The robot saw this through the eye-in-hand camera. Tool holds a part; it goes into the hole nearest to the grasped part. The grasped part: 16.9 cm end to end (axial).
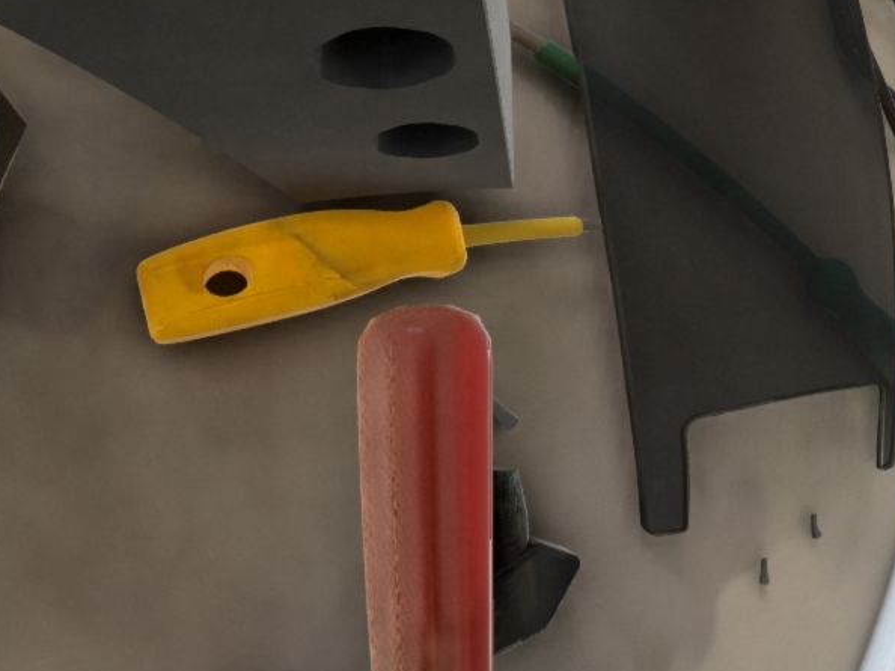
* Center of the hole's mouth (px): (383, 60)
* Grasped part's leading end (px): (424, 303)
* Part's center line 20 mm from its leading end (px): (427, 451)
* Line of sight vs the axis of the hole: 62°
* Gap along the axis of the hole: 34.1 mm
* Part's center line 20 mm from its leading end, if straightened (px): (427, 451)
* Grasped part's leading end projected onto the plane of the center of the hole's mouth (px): (424, 73)
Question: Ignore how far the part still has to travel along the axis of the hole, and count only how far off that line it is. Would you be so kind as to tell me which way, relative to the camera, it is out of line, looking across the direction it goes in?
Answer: Away from the camera
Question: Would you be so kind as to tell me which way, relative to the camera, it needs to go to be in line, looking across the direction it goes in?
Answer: Toward the camera
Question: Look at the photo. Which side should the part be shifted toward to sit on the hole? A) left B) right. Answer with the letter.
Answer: A
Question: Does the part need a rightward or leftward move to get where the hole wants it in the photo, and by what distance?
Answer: Leftward, 5.5 mm
